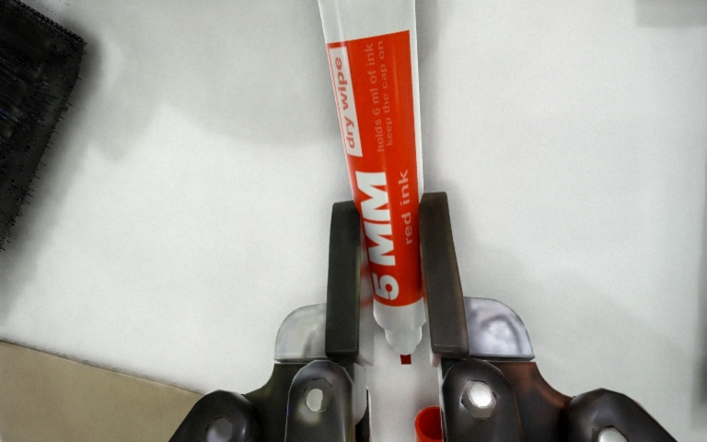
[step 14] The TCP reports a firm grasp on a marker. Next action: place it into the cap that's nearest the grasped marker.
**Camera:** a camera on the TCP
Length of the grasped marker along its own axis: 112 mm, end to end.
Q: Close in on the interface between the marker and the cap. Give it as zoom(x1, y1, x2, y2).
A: zoom(330, 232, 540, 442)
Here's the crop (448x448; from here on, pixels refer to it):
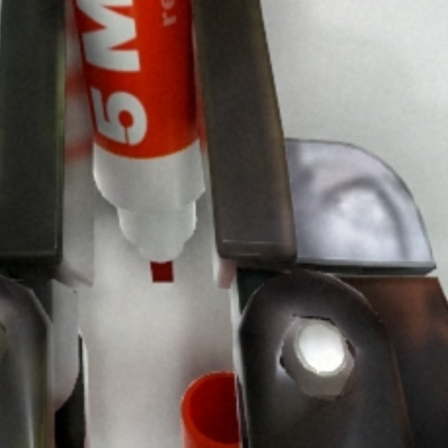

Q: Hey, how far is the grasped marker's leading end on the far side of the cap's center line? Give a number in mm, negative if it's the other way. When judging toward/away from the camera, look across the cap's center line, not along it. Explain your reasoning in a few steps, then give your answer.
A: Leading end at (163, 274), cap at (226, 408)
Gap along the axis ≈ 25.8 mm
Pushed straight in, it lands at (182, 399)
Its miss has a component of 12.2 px further from the camera
Scale that way ≈ 5.47 px/mm
Offset = 12.2 / 5.47 = 2.2 mm
Final answer: 2.2

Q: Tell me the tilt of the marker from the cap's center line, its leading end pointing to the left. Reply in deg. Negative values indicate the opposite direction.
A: 2

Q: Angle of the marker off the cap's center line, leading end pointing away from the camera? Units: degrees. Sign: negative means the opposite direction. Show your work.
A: If it were straight, the marker would be seen about 48° from end-on
It's seen about 39° from end-on
Its back end leans 48 - 39 = 9° nearer to the camera, so its leading end points further from the camera
Final answer: 9

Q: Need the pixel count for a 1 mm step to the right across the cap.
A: 6.3

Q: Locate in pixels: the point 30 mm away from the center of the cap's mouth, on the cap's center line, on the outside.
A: (207, 258)

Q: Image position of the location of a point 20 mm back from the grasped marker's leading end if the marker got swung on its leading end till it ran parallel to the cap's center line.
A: (146, 163)

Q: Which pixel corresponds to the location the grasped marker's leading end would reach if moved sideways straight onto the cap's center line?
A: (210, 280)

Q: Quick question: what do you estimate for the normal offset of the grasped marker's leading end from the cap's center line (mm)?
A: 7.3
